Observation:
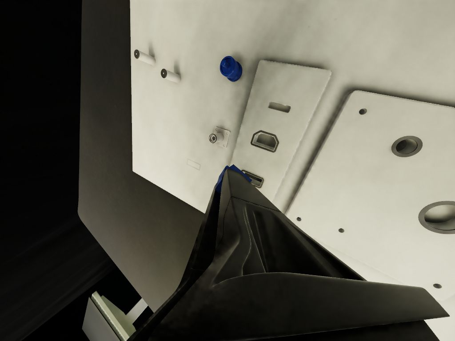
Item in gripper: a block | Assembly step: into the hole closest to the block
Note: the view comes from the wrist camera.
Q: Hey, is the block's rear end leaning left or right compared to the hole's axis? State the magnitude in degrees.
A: Can't tell exactly from this view: somewhere between 14° left and 15° right. A closer look or another angle would help.

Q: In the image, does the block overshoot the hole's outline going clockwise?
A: Yes.

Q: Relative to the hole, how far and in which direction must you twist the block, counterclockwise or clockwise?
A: Twist it 18° counterclockwise.

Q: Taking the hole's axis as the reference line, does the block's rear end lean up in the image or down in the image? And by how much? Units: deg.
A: Hard to tell from this view: probably between 9° up and 20° down. I'd look again from closer, or from another side.

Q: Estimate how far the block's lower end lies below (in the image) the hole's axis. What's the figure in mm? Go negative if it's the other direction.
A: -12.5

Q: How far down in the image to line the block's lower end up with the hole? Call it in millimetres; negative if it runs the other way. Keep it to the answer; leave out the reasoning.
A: 12.5

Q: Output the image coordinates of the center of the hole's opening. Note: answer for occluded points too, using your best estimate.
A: [251, 178]

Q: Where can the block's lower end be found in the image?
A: [240, 175]

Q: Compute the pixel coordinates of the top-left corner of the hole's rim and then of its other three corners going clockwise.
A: [242, 171], [262, 179], [259, 186], [240, 178]

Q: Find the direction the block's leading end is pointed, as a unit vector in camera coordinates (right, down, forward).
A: [0.46, -0.32, 0.83]

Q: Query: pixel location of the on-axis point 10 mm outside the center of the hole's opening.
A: [247, 182]

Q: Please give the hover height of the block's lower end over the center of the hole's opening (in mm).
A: 28.4

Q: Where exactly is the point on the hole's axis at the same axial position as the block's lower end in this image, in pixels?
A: [240, 190]

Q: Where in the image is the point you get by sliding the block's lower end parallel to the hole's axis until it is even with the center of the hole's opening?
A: [251, 166]

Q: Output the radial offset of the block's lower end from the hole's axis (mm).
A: 12.5
